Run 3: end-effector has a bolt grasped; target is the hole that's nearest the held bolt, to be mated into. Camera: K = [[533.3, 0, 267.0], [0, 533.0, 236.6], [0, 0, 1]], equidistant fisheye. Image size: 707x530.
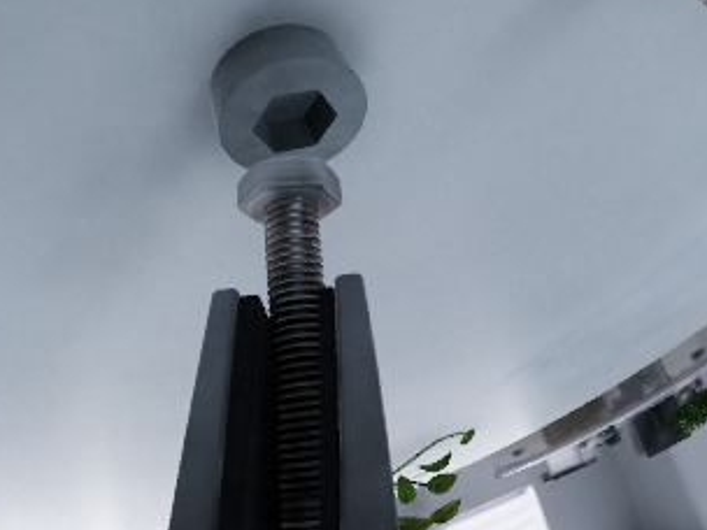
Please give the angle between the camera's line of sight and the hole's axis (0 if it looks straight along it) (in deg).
45 deg
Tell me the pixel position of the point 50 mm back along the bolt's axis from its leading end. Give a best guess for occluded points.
[307, 470]
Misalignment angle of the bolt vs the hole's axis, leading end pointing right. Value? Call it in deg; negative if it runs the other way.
13
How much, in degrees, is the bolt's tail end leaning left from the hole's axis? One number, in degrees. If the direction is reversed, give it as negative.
13
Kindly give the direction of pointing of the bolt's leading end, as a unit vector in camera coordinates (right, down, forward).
[-0.05, -0.92, 0.39]
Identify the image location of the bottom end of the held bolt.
[288, 179]
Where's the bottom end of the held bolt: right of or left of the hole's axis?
left
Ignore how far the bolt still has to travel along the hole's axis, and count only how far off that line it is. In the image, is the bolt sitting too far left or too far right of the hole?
Left
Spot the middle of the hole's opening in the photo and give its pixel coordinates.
[295, 122]
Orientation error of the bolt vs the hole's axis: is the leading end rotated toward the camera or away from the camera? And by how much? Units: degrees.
toward, 9 deg
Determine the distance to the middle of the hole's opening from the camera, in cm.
11.8 cm
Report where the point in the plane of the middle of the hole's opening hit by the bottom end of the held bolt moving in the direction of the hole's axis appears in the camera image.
[260, 101]
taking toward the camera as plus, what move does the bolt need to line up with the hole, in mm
-10 mm
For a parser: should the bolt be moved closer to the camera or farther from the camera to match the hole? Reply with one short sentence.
It should be moved farther from the camera.
